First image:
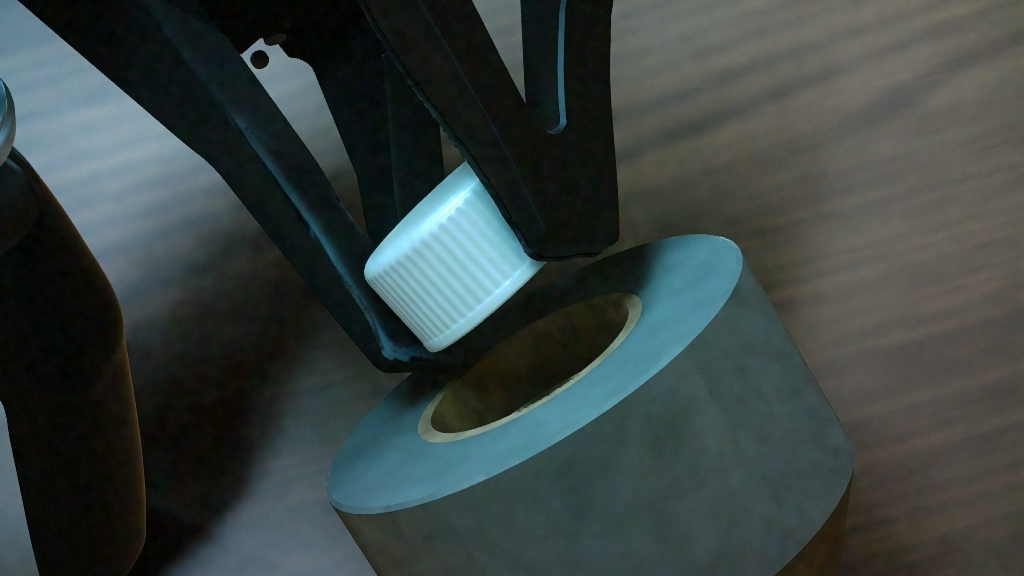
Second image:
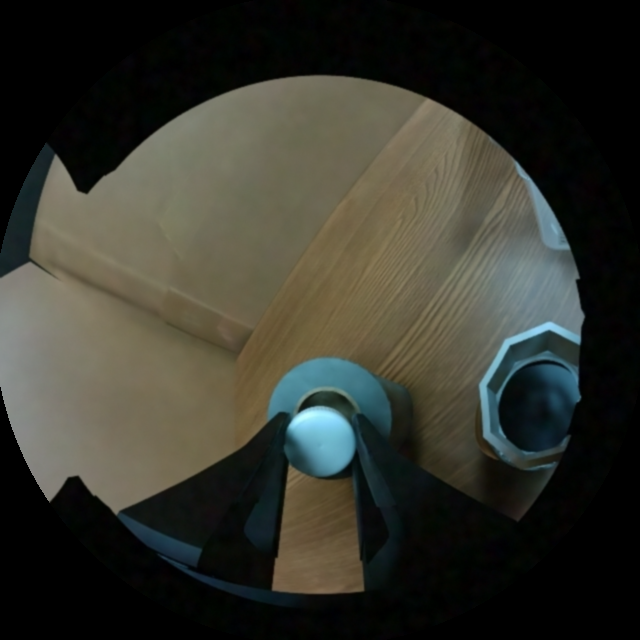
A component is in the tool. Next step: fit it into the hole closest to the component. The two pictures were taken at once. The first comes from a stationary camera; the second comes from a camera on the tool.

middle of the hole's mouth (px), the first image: [529, 366]
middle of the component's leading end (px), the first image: [510, 277]
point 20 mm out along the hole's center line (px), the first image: [455, 246]
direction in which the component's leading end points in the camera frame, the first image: [0.68, 0.72, 0.13]
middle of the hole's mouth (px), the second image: [326, 420]
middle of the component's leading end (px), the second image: [320, 437]
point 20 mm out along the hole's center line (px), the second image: [316, 427]
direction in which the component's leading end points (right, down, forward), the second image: [0.00, 0.31, 0.95]
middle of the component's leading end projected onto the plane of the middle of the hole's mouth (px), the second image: [325, 433]
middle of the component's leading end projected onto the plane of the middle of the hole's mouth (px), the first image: [549, 341]
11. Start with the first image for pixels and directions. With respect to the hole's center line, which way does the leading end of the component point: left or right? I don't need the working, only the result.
right
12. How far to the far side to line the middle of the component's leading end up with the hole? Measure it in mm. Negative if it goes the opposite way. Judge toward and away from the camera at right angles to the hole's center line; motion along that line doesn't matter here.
-5
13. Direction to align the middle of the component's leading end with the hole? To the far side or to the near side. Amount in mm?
5 mm to the near side
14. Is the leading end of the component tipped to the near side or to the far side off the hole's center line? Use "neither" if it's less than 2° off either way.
near side
